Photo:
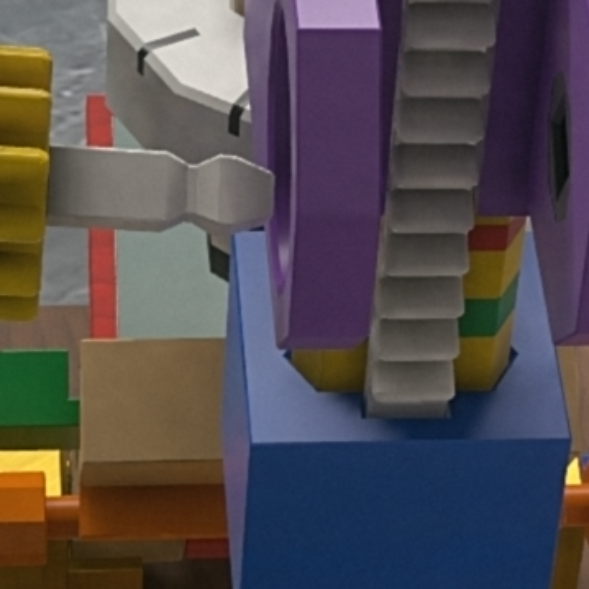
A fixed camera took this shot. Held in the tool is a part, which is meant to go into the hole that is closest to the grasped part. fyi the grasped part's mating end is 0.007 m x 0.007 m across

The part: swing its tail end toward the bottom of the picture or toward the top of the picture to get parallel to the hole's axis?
down
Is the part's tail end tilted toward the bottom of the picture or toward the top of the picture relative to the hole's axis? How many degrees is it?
up, 3.7°
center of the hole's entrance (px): (560, 147)
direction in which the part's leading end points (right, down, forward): [0.97, 0.05, 0.24]
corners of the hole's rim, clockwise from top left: (563, 98), (568, 171), (556, 195), (552, 123)
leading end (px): (272, 198)
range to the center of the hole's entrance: 36.3 cm
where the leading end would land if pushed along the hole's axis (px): (559, 197)
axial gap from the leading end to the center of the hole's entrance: 28.8 mm
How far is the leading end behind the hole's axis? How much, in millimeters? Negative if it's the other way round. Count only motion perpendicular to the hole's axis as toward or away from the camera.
+0.5
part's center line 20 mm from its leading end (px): (65, 186)
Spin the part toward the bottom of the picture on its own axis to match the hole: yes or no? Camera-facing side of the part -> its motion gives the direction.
no
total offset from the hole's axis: 5.0 mm
